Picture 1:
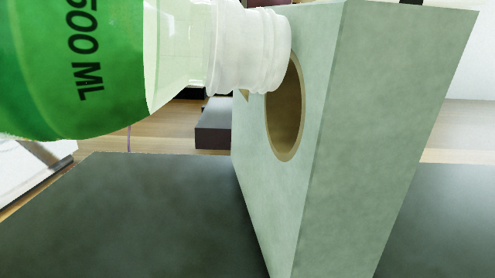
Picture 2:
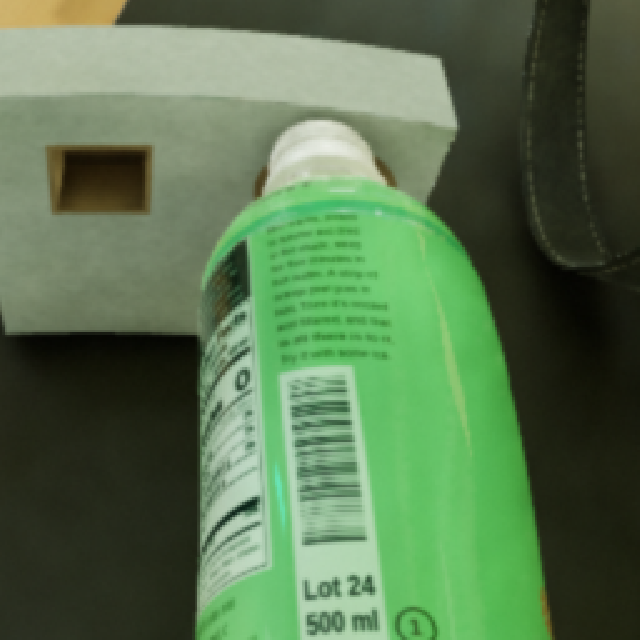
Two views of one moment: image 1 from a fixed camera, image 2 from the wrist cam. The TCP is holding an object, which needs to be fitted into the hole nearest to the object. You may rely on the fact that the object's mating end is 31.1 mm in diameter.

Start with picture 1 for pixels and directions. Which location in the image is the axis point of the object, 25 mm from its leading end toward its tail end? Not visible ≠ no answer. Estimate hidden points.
(204, 45)
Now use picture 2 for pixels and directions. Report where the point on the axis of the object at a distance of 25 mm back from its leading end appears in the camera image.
(327, 208)
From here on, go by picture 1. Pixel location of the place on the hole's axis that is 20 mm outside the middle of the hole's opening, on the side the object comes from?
(226, 106)
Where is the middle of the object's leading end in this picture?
(276, 55)
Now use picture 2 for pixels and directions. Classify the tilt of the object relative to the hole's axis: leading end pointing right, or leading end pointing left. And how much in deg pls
Left, 1°
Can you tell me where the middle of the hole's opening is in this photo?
(325, 193)
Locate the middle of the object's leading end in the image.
(320, 154)
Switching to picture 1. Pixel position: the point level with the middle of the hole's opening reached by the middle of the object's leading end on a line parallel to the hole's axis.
(281, 55)
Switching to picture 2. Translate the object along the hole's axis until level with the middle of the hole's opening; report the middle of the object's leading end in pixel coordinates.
(319, 150)
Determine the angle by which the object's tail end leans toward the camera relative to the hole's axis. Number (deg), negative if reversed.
5
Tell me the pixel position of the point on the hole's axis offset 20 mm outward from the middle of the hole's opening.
(330, 240)
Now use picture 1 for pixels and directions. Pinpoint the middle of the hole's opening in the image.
(280, 106)
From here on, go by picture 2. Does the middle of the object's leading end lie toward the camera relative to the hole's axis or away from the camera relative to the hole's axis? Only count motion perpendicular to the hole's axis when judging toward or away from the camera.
Toward
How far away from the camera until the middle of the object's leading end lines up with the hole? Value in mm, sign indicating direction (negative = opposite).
17.7
